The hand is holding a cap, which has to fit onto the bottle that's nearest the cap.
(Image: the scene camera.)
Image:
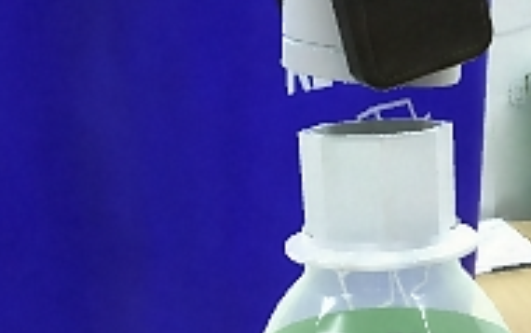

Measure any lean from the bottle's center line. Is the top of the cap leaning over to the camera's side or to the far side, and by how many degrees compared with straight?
To the camera's side, 4.8 degrees.
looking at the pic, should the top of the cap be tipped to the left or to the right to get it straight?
left
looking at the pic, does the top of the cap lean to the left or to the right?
right
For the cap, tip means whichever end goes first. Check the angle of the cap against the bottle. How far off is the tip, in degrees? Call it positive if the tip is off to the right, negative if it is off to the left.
-7.7°
